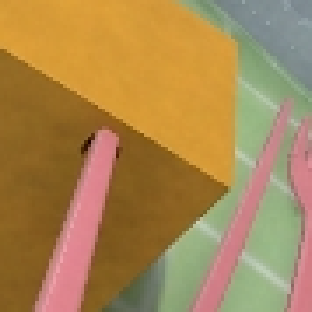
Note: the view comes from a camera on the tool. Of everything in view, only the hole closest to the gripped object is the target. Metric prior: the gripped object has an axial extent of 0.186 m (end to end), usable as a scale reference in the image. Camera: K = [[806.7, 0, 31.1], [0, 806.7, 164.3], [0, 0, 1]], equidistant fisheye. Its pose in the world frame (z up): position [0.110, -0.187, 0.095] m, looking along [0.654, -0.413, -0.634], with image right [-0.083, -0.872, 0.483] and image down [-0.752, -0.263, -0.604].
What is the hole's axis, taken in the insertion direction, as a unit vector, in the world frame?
[0.94, -0.34, 0.00]

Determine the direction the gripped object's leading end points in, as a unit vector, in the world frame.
[0.93, -0.36, 0.00]

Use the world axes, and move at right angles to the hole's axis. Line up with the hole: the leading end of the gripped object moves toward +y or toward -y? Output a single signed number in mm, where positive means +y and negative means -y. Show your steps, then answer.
Move to the right ≈ -0.4 mm, along [-0.32, -0.87, 0.37]
Move further from the camera ≈ 2.6 mm, along [-0.13, -0.35, -0.93]
y: -0.4 × -0.87 + 2.6 × -0.35 = -0.6 mm
=> -0.6

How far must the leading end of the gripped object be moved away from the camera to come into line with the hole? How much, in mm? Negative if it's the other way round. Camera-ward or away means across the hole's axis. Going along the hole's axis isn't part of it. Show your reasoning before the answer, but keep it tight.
Leading end at (106, 138), hole at (100, 151)
Gap along the axis ≈ 0.3 mm
Pushed straight in, it lands at (106, 137)
Its miss has a component of 14.7 px nearer to the camera
Scale that way ≈ 5.65 px/mm
Offset = 14.7 / 5.65 = 2.6 mm
=> 2.6

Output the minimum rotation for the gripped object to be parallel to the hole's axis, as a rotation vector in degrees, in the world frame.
[0, 0, 1]

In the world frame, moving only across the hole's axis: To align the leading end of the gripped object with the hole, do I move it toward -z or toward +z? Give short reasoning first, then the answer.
Move to the right ≈ -0.4 mm, along [-0.32, -0.87, 0.37]
Move further from the camera ≈ 2.6 mm, along [-0.13, -0.35, -0.93]
z: -0.4 × 0.37 + 2.6 × -0.93 = -2.6 mm
=> -z

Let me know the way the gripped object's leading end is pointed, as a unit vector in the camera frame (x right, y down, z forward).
[0.24, -0.61, 0.76]

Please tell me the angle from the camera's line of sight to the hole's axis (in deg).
39

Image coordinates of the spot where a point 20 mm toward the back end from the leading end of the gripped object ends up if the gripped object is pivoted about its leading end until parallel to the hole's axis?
(81, 238)
